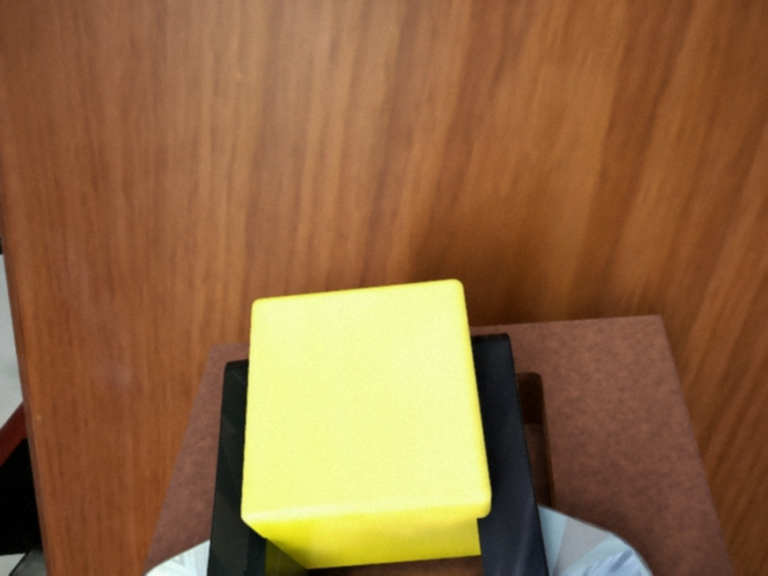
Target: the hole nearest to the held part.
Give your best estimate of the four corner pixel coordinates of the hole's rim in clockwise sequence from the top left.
[367, 380], [541, 371], [562, 556], [349, 557]

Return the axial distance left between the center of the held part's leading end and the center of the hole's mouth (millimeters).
5.0 mm

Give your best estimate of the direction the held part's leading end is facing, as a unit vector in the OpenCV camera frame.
[0.11, 0.54, 0.83]

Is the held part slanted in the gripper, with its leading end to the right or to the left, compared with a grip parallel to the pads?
Left

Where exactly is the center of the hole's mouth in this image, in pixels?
[452, 457]

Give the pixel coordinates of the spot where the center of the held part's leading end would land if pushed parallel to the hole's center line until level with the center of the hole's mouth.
[393, 478]

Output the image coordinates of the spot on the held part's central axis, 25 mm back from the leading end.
[367, 401]

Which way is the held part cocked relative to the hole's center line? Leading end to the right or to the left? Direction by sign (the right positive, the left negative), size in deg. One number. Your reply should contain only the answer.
-2

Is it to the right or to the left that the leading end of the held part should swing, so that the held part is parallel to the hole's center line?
Right

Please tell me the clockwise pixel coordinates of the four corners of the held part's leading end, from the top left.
[300, 385], [466, 369], [491, 556], [296, 571]

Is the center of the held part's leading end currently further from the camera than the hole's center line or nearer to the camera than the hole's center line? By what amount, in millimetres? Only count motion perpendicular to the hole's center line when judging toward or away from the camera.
Nearer, 0.4 mm

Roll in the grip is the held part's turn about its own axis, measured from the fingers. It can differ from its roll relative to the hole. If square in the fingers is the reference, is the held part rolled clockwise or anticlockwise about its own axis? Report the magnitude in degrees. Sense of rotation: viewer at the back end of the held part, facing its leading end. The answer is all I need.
0°

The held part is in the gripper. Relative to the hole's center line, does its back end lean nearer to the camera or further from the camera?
Nearer

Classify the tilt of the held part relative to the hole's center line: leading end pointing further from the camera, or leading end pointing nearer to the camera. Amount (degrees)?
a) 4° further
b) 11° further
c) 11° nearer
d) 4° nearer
b

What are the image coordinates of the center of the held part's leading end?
[387, 463]

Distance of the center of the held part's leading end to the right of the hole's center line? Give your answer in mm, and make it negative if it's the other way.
-10.3

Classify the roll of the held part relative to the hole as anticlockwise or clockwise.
Anticlockwise
